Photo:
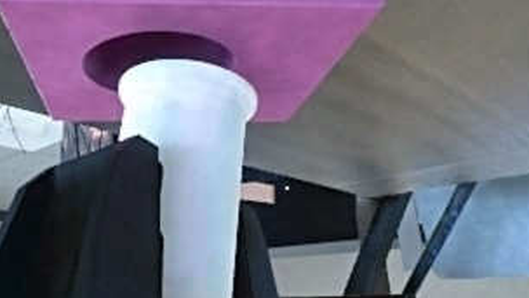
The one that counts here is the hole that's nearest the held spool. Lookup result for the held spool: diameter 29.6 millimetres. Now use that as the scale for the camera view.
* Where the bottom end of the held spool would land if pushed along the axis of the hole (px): (187, 69)

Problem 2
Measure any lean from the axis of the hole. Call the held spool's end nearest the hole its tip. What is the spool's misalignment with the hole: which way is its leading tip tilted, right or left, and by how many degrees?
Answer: Right, 9 degrees
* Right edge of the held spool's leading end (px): (256, 102)

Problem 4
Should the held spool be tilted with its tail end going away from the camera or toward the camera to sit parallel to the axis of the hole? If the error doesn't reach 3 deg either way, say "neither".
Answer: Away

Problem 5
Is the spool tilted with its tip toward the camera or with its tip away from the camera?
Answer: It's tilted 5° with its tip away from the camera.
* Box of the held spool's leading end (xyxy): [119, 58, 257, 123]
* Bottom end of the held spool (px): (187, 94)
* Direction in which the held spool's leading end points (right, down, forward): [0.12, -0.90, 0.41]
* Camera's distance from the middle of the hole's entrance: 11.0 cm

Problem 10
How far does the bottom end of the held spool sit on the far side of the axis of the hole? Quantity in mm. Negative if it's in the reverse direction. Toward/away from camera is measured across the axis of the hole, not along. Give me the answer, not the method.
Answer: +0.9
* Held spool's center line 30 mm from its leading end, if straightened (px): (192, 237)
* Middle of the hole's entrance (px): (159, 68)
